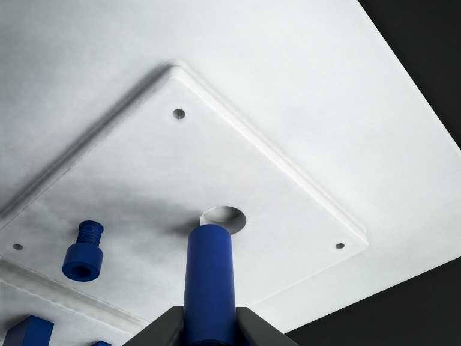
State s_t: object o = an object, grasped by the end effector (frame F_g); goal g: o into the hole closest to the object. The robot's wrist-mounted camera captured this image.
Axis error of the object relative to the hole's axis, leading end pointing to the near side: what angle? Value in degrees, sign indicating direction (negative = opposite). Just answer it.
-11
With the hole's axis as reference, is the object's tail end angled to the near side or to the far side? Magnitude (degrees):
11 degrees to the near side
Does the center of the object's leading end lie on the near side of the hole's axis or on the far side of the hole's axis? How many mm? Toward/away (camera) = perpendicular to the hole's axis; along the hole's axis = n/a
2.6 mm to the far side
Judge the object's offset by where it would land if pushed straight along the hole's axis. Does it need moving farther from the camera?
No.
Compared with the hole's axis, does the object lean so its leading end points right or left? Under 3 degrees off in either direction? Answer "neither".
neither
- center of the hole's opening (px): [222, 221]
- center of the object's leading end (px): [209, 240]
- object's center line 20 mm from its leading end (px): [209, 280]
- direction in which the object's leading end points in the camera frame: [-0.04, -0.53, 0.84]
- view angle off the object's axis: 41 degrees
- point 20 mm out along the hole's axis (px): [224, 266]
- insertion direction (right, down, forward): [-0.05, -0.68, 0.73]
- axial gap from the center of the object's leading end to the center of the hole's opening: 6.5 mm
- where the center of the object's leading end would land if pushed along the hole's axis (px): [209, 226]
